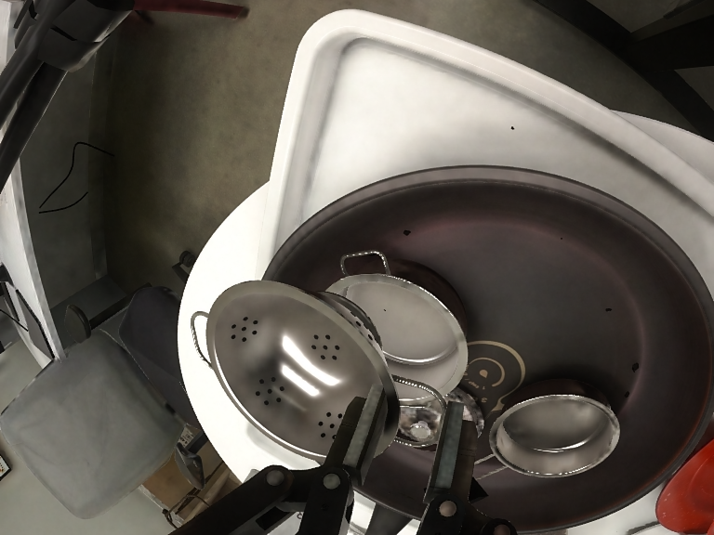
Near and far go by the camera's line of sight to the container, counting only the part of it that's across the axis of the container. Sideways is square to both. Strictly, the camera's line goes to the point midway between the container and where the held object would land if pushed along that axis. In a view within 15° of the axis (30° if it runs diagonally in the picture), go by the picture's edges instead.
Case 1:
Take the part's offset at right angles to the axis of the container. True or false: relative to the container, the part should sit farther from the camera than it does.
True
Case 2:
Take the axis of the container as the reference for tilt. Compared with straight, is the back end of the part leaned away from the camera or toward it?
Toward the camera
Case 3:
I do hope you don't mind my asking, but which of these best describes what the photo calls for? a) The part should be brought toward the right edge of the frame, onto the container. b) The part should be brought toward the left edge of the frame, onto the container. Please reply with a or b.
a
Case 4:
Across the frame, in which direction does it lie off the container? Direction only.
left
